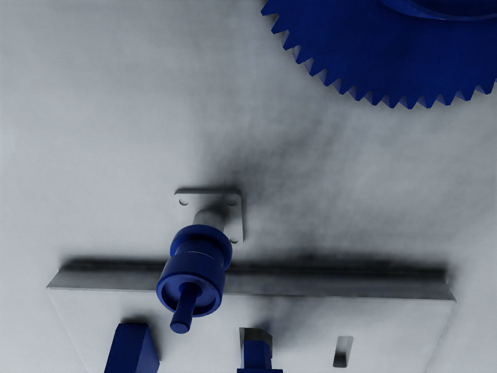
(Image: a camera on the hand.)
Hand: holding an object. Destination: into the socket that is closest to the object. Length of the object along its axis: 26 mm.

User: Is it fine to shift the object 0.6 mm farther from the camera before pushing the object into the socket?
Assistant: No. That move goes the wrong way. Tilt the object's back end 6° left and 5° farther from the camera, pivoting on its leading end. Move the object 0.6 mm closer to the camera. Then push it straight in.

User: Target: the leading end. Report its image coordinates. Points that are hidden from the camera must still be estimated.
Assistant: (254, 359)

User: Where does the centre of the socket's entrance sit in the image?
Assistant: (255, 346)

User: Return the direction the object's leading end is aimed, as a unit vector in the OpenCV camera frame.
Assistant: [-0.03, -0.43, 0.90]

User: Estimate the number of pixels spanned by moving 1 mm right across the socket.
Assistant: 3.2

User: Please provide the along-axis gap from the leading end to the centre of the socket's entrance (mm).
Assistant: 3.7

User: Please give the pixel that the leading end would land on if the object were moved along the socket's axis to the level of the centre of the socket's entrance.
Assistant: (254, 347)

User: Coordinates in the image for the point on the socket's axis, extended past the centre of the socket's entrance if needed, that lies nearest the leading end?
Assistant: (254, 357)
